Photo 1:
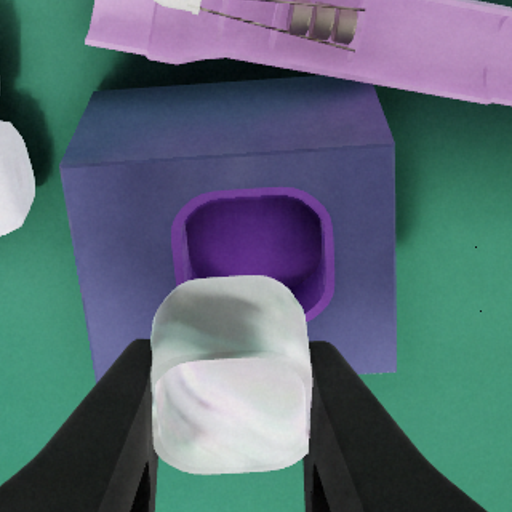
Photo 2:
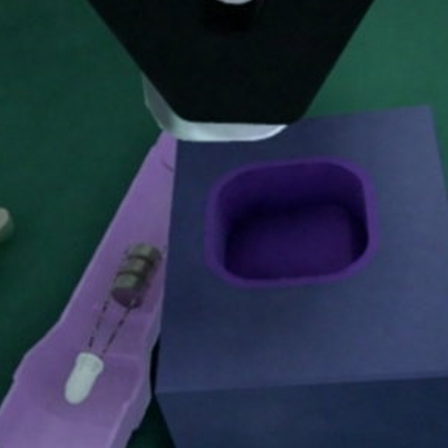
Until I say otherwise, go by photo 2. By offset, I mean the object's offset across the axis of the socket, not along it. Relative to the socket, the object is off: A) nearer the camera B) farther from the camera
A
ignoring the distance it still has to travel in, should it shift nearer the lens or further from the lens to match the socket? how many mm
further from the lens, 1.9 mm
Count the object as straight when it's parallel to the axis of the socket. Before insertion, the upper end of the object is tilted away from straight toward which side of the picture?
Right
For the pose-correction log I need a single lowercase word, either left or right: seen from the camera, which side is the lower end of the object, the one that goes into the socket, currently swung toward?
left
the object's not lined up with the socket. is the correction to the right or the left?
to the right
